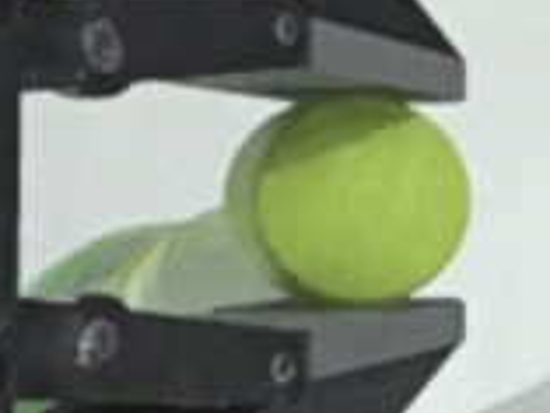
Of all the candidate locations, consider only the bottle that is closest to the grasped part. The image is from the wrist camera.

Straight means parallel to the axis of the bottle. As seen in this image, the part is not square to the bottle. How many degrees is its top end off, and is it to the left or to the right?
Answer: 11 degrees, to the right

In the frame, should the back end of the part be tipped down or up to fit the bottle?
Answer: up

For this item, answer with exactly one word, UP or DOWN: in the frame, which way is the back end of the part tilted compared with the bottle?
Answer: DOWN

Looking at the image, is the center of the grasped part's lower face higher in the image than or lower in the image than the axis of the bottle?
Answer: higher

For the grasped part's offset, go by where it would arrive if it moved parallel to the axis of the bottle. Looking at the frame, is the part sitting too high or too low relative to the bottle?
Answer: Too high

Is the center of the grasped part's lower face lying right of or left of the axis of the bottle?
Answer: right

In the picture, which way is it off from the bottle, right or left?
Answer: right

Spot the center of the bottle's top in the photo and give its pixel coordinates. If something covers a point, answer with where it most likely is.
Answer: (255, 276)

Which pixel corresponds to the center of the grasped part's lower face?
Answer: (339, 200)

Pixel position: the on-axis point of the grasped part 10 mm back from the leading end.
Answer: (366, 200)

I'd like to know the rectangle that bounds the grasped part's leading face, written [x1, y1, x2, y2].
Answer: [222, 98, 440, 304]

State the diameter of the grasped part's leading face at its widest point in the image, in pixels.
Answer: 219

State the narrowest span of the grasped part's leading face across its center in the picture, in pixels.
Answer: 205

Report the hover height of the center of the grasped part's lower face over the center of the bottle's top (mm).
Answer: 27

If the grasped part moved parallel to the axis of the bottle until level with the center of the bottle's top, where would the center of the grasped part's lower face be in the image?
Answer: (279, 273)
